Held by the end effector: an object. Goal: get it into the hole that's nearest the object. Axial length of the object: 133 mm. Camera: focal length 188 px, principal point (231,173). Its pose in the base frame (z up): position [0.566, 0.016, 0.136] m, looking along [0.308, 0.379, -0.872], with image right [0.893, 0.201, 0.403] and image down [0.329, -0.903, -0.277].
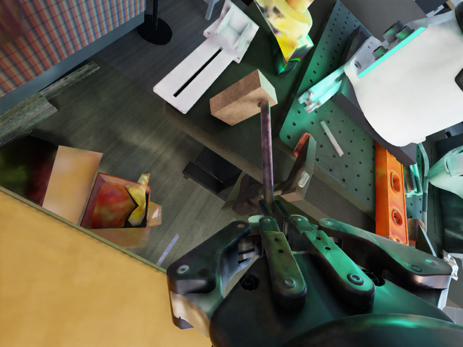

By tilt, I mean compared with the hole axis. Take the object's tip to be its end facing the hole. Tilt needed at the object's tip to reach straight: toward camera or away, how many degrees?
Away, 5°
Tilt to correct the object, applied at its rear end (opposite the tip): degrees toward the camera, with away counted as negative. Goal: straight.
5°
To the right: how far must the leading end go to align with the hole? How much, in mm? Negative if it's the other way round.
-3.3
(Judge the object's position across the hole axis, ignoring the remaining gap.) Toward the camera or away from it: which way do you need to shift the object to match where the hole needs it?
Away
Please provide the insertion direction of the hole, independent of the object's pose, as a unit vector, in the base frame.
[-0.35, 0.94, 0.00]
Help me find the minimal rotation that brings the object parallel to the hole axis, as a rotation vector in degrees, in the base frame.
[-8, -3, 3]
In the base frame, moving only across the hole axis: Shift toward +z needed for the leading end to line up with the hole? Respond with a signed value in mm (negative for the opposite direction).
-8.7
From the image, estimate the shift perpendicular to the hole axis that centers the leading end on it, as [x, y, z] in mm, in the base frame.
[2.7, 1.0, -8.7]
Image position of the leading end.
(265,101)
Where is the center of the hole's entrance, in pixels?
(262,104)
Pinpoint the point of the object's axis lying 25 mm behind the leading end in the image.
(266,126)
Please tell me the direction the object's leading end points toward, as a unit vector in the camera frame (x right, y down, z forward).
[-0.01, -0.99, 0.13]
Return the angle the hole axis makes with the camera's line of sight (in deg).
57
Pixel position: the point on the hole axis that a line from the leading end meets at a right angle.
(262,107)
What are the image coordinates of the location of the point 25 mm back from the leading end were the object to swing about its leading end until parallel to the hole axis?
(269,124)
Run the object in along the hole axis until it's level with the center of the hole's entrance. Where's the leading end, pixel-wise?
(264,98)
